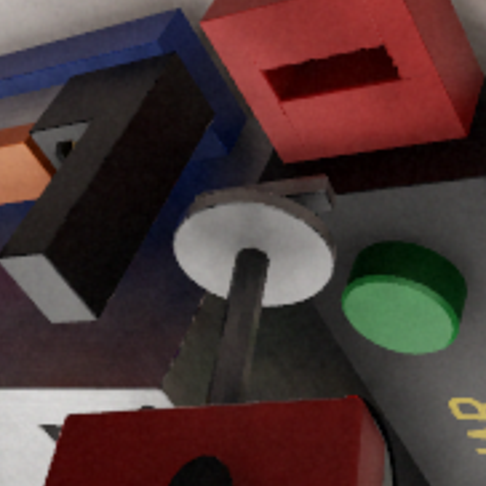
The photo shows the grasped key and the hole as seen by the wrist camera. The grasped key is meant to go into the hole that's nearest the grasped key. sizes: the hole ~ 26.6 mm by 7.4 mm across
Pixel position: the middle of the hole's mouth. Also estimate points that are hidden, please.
(329, 75)
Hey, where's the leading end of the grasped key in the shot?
(266, 188)
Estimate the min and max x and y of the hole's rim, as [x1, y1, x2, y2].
[262, 46, 399, 101]
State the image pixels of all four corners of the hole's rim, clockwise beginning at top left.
(262, 71), (383, 46), (399, 78), (279, 101)
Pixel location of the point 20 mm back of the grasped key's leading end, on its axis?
(247, 283)
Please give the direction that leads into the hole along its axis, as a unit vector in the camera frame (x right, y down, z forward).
[0.33, -0.64, 0.69]
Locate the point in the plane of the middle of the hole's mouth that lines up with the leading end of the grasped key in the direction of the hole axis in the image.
(321, 71)
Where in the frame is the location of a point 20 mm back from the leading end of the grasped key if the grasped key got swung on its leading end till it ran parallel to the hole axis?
(223, 277)
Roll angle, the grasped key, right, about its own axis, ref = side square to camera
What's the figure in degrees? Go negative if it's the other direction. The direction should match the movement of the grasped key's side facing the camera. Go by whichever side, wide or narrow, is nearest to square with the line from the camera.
-27.4
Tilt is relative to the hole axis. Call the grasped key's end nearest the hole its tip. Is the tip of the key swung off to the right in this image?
No.
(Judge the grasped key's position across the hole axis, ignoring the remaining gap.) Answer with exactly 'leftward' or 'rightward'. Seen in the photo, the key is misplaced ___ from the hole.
leftward
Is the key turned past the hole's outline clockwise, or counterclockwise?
clockwise
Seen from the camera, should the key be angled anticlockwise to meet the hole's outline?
Yes
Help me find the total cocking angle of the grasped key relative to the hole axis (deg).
11.1
